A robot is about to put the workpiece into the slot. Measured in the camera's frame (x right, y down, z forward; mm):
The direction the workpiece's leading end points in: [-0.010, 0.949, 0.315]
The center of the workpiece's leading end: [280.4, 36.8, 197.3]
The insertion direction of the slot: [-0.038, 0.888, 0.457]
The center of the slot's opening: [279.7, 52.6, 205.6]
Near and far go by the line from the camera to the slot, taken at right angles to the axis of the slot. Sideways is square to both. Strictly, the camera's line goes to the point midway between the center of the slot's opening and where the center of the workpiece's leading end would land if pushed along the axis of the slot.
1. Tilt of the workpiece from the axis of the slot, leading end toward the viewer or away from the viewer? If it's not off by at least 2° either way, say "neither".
Toward
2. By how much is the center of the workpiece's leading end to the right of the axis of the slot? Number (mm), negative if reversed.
0
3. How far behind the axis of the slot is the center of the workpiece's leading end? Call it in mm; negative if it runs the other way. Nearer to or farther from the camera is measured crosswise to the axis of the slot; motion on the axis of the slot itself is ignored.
0
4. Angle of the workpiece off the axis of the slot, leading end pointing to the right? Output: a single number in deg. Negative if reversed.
8.5
